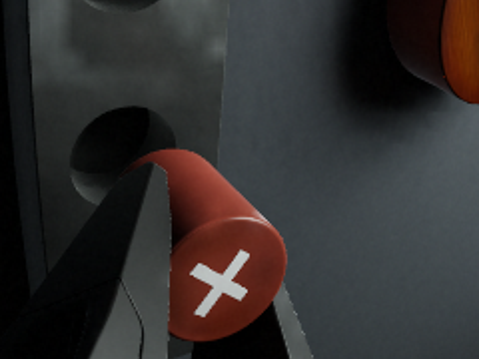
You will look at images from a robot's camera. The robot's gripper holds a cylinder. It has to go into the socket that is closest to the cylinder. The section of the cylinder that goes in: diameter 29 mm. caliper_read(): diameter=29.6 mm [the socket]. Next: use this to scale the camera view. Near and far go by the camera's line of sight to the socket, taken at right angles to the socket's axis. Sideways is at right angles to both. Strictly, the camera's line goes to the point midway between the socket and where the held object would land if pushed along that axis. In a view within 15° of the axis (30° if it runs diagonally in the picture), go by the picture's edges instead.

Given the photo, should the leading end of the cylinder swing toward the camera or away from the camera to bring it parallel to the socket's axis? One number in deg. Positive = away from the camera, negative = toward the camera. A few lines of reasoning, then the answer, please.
If it were straight, the cylinder would be seen about 40° from end-on
It's seen about 36° from end-on
Its back end leans 40 - 36 = 4° toward the camera, so its leading end points away from the camera
=> -4

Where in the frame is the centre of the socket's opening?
(124,159)

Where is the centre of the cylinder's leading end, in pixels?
(163,205)

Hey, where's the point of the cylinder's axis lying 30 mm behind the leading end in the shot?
(221,277)

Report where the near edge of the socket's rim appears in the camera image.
(94,119)

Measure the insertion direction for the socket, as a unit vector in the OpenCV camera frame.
[-0.44, -0.38, 0.81]

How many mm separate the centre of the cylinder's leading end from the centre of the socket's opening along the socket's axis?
23.9 mm

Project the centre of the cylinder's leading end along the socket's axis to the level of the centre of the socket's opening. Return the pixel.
(126,157)
